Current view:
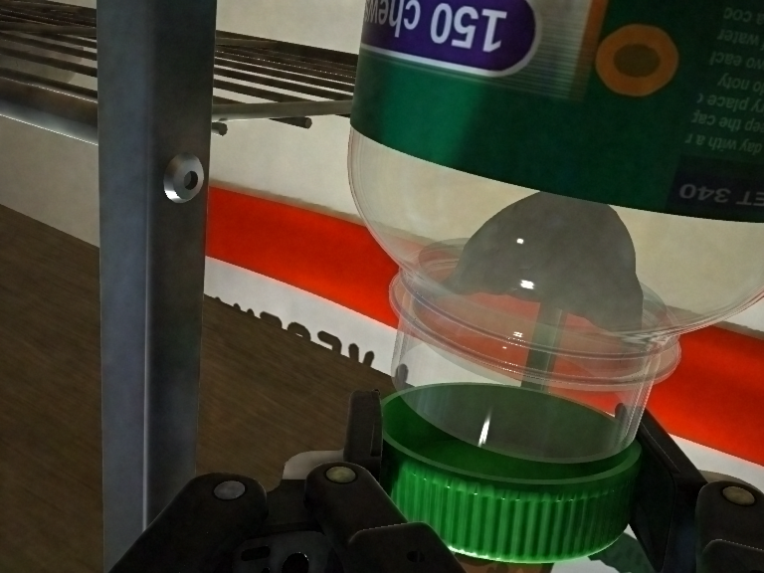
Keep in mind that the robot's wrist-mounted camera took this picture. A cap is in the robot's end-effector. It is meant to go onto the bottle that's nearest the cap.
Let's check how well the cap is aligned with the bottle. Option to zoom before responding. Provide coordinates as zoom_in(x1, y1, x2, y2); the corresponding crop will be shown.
zoom_in(280, 103, 750, 573)
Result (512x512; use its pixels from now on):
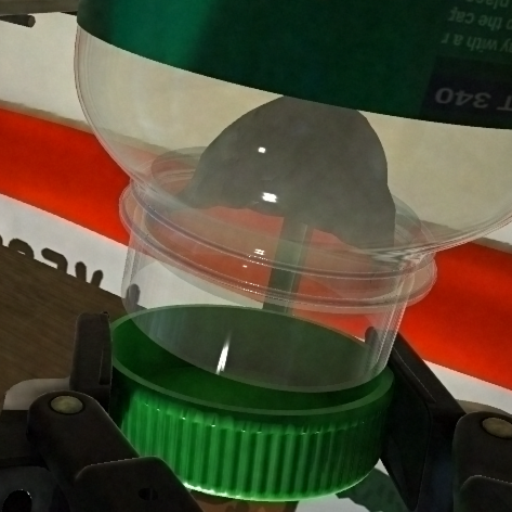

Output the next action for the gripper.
Swing the cap's tail end 8 degrees left and 10 degrees away from the camera, pivoting on its leading end. Shift the cap 9 mm toward the camera. Then push it straight on.
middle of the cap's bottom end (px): (242, 349)
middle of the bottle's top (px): (251, 311)
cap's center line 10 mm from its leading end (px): (237, 395)
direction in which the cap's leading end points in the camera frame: [0.06, -0.98, -0.18]
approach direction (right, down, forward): [0.14, -0.92, -0.36]
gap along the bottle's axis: 14 mm
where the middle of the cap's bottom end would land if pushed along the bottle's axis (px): (256, 290)
